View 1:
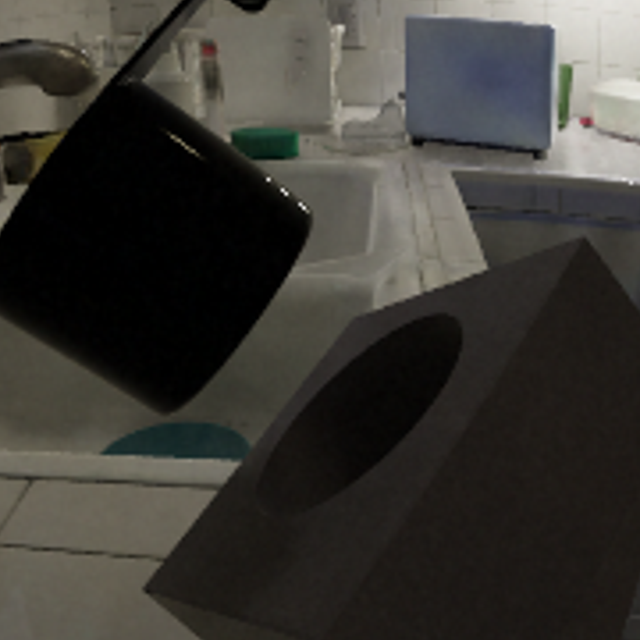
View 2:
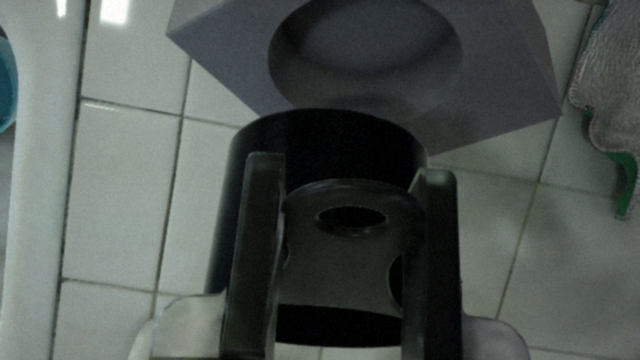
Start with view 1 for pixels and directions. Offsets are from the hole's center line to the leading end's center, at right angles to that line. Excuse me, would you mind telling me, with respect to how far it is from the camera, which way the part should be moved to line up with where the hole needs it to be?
Nearer the camera
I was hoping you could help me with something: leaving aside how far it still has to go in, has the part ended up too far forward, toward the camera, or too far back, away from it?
back
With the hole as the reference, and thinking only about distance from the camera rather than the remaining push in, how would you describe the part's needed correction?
Closer to the camera
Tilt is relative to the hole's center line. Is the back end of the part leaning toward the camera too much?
No
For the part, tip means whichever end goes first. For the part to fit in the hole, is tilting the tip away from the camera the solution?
Yes
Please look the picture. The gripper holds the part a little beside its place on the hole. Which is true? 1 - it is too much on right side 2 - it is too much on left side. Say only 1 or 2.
2
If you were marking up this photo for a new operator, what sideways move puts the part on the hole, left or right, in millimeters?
Right, 3.5 mm
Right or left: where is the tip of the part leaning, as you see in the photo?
right
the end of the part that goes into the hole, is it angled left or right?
right
